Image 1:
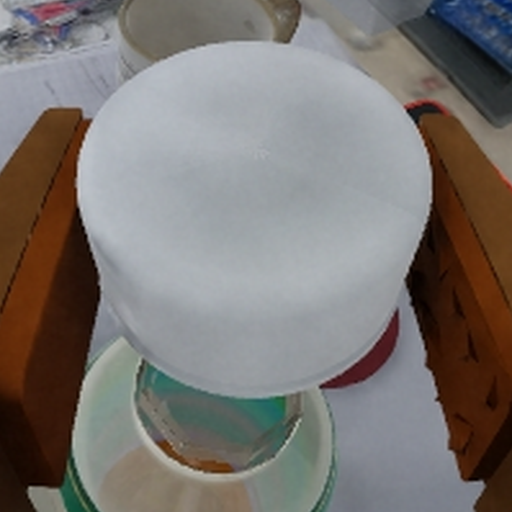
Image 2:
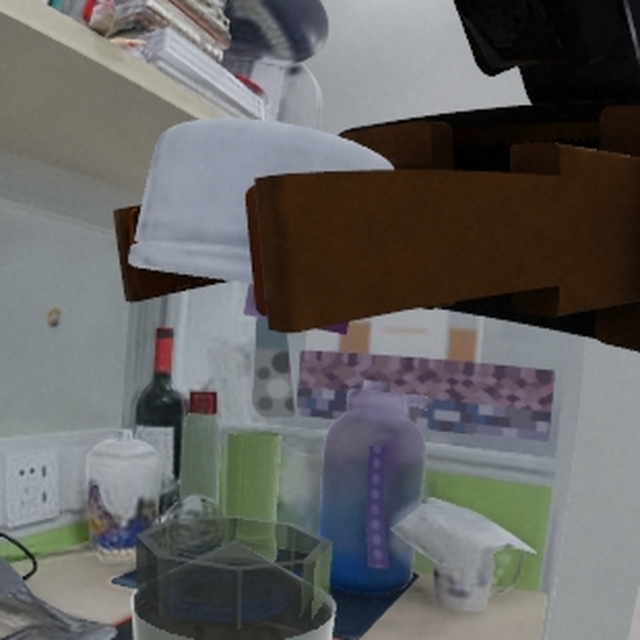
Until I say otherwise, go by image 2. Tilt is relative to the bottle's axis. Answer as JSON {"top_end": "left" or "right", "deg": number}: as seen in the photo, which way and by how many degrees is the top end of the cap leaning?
{"top_end": "right", "deg": 4}
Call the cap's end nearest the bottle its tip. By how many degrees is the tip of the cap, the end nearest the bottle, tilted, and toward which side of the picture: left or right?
4° to the left
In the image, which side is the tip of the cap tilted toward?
Left
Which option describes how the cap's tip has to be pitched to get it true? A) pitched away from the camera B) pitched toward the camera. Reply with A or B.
B
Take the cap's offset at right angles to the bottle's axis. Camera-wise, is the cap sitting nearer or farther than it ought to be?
nearer
